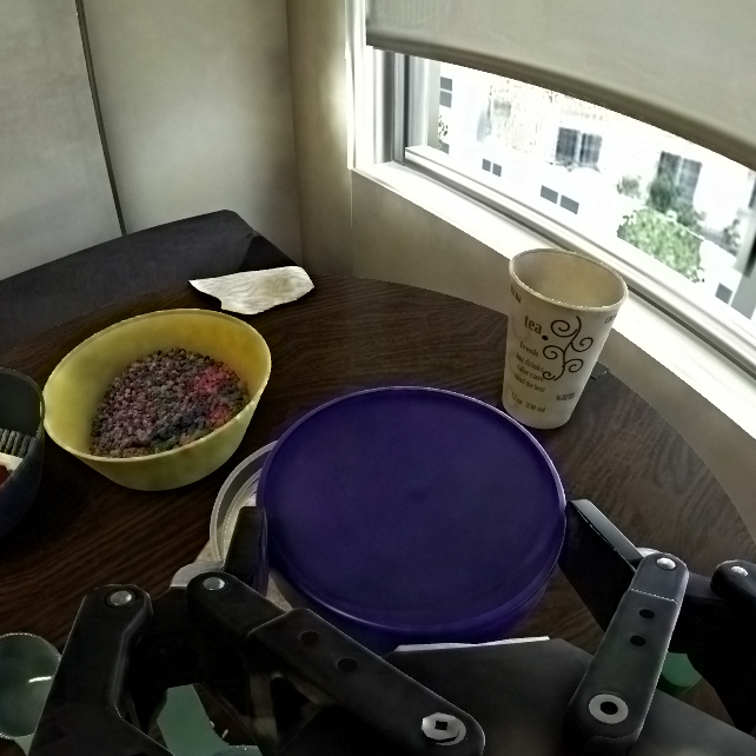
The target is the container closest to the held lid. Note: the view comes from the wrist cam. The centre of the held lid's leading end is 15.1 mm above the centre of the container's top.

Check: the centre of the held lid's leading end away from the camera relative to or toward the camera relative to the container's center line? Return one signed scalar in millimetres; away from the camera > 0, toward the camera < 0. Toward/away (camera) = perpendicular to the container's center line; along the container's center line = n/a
-12.2

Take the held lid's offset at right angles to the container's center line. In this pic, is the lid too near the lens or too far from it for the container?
Too near

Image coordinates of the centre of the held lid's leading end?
(411, 519)

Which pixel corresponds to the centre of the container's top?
(334, 514)

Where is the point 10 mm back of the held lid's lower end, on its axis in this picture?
(414, 500)

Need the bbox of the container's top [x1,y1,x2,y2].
[208, 427, 459, 629]

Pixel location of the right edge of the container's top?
(461, 519)

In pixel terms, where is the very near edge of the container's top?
(322, 630)

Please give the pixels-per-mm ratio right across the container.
2.9

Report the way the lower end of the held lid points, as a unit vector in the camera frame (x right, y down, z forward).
[0.02, 0.69, 0.72]

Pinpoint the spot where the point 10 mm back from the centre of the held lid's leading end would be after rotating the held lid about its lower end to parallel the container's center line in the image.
(414, 499)

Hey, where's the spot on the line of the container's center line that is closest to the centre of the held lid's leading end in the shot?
(333, 486)

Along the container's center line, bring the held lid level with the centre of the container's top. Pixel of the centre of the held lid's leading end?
(408, 546)
